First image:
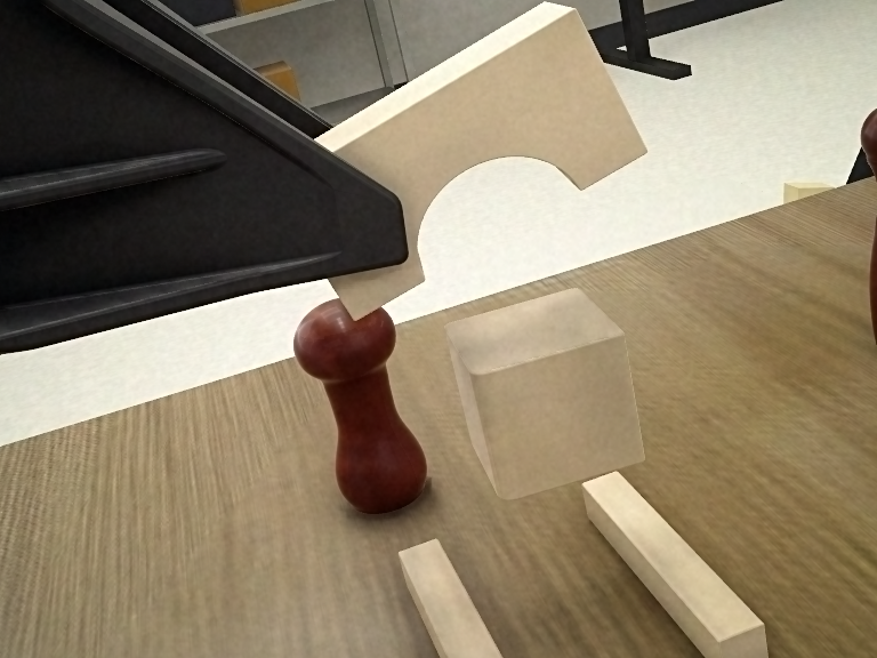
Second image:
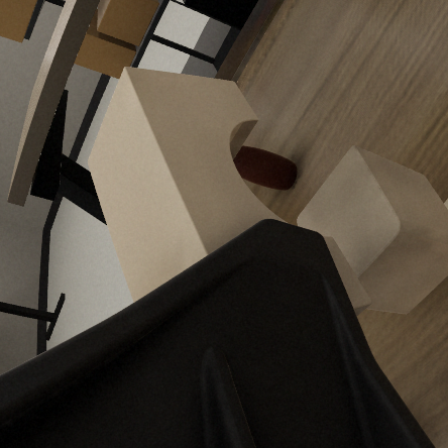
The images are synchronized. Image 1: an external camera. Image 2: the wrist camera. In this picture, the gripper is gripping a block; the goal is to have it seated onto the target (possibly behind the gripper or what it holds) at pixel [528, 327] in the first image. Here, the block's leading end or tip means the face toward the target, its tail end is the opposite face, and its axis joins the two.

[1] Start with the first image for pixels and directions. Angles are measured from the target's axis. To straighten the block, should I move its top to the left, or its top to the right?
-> Top to the right
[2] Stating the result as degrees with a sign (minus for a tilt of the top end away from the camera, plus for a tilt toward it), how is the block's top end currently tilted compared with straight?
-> -2°
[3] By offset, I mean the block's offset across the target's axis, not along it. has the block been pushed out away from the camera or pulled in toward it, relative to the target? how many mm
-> pushed out away from the camera, 2.8 mm
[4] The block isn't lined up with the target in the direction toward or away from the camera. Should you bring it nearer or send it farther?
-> Nearer
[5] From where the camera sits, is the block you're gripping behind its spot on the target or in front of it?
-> Behind
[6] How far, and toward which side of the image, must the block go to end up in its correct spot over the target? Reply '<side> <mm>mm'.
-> right 3.2mm
